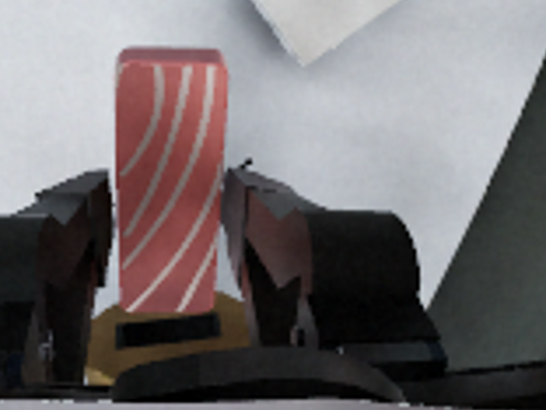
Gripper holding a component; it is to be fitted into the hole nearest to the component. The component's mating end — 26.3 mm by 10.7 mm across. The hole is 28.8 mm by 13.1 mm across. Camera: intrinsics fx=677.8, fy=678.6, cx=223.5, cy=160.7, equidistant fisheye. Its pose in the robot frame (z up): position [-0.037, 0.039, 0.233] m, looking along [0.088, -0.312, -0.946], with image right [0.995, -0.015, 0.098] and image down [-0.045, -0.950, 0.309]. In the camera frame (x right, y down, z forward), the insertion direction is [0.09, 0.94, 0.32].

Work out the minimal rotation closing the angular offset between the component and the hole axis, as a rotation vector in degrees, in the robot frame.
[-12, -1, 8]
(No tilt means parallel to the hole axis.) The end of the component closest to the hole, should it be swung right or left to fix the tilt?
It should be swung right.
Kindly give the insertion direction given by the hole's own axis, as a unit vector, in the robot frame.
[0.08, -1.00, 0.00]
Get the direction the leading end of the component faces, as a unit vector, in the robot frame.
[-0.05, -0.98, -0.20]
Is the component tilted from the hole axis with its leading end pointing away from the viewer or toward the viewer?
Away
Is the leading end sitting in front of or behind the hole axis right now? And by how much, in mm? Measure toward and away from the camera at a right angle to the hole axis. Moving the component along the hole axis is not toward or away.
In front, 4.9 mm
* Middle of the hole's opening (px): [167, 330]
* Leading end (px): [166, 301]
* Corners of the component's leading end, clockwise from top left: [124, 289], [208, 289], [210, 313], [123, 313]
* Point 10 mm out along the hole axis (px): [163, 302]
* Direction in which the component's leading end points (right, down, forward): [-0.06, 0.87, 0.49]
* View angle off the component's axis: 48°
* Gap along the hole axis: 13.0 mm
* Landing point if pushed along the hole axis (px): [172, 338]
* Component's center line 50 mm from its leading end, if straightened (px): [142, 135]
